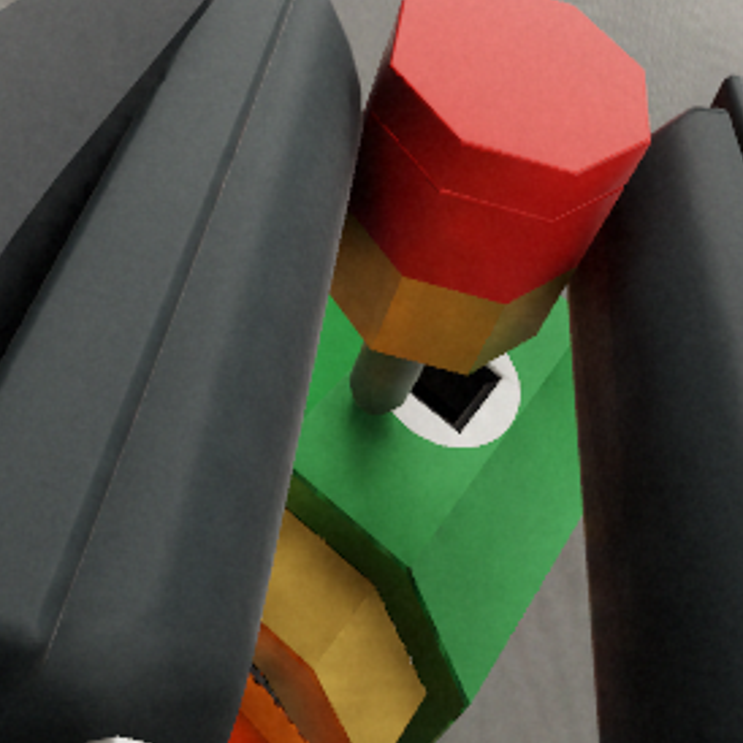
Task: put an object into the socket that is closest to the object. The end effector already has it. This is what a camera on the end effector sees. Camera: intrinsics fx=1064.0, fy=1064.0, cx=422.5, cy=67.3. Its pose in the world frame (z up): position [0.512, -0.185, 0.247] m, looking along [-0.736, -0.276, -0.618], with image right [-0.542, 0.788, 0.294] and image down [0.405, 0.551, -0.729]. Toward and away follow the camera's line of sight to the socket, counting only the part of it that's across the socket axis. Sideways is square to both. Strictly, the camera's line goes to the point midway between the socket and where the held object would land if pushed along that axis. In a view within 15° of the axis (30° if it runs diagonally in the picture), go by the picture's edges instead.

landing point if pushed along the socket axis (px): (371, 401)
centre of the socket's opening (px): (448, 376)
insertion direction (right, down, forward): [-0.29, 0.73, 0.62]
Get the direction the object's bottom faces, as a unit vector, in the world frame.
[-0.02, 0.01, -1.00]
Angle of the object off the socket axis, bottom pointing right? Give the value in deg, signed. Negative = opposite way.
1
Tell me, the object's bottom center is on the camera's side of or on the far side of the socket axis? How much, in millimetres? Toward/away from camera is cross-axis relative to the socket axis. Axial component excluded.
camera's side, 6.0 mm
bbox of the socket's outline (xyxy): [396, 329, 499, 427]
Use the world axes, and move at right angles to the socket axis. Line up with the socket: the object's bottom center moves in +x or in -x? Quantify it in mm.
-x, 6.8 mm
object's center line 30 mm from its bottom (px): (487, 145)
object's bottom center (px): (373, 397)
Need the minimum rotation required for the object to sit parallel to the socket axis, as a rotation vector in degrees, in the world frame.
[-1, -1, 0]
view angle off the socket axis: 38°
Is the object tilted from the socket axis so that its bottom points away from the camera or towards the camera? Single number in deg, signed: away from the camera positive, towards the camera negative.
1
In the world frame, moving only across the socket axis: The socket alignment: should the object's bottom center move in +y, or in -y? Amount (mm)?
+y, 3.5 mm
